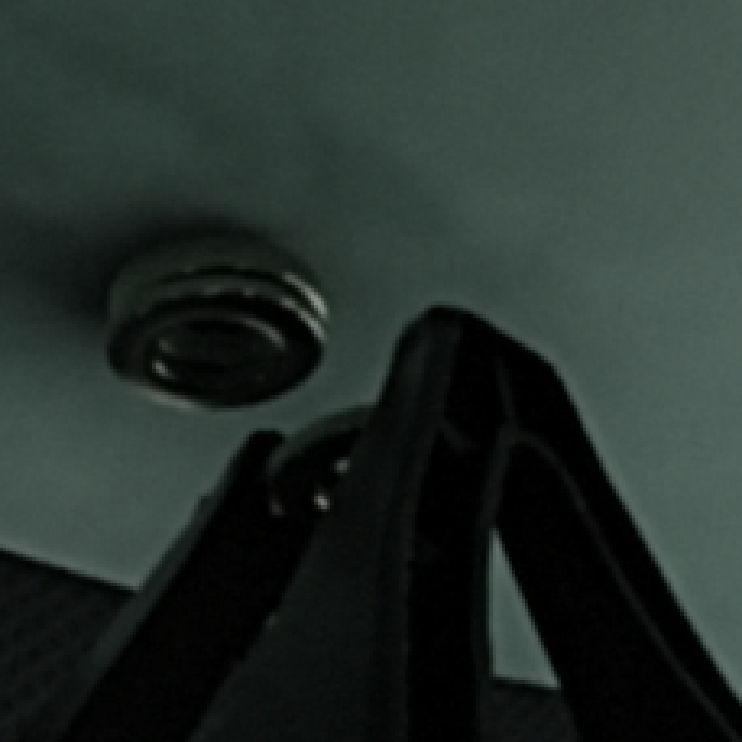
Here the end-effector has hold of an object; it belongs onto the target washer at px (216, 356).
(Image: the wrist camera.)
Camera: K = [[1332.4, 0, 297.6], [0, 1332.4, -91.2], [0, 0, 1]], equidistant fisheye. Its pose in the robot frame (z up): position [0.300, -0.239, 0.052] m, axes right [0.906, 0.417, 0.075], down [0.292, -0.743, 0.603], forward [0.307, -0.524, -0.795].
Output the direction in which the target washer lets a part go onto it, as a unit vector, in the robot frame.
[0.00, 0.00, -1.00]
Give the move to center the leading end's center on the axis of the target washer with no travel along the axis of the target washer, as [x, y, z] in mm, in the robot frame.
[-11.4, -7.0, 0.0]
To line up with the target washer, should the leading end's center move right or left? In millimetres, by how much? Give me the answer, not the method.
Left, 13 mm
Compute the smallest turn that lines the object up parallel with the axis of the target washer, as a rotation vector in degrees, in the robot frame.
[3, 0, 0]
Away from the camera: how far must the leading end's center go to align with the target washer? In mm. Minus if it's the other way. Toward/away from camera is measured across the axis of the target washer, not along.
1
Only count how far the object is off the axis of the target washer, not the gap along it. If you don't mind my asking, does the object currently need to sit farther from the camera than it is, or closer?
farther
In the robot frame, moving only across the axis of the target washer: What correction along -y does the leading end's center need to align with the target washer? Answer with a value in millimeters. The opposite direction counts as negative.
7
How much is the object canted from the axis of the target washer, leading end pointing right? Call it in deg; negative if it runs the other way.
-1
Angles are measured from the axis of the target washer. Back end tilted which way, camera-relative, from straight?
Toward the camera.
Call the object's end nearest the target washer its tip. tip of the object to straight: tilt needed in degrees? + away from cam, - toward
-3°
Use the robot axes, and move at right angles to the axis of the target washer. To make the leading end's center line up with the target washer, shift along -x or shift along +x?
-x
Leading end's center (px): (381, 466)
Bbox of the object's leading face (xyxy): [263, 399, 498, 523]
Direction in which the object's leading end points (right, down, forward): [-0.09, -0.56, 0.82]
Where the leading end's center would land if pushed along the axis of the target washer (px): (365, 338)
